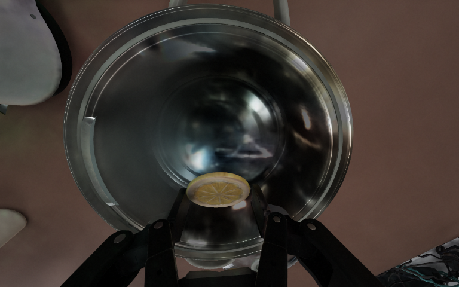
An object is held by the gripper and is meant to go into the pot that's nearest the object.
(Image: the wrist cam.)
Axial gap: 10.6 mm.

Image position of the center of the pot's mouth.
(218, 172)
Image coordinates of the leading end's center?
(218, 190)
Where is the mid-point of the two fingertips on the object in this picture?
(219, 190)
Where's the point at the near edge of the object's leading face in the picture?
(219, 171)
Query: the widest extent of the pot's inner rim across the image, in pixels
233 px
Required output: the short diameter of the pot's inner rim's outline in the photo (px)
205 px
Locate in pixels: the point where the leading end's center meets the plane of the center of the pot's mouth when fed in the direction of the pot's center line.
(218, 182)
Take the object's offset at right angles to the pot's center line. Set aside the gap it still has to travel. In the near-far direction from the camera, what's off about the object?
It's too far from the camera.
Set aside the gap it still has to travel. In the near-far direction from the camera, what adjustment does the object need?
Move it nearer the camera.
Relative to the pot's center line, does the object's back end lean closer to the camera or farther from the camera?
farther
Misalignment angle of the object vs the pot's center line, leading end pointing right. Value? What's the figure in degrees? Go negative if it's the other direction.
-1.5
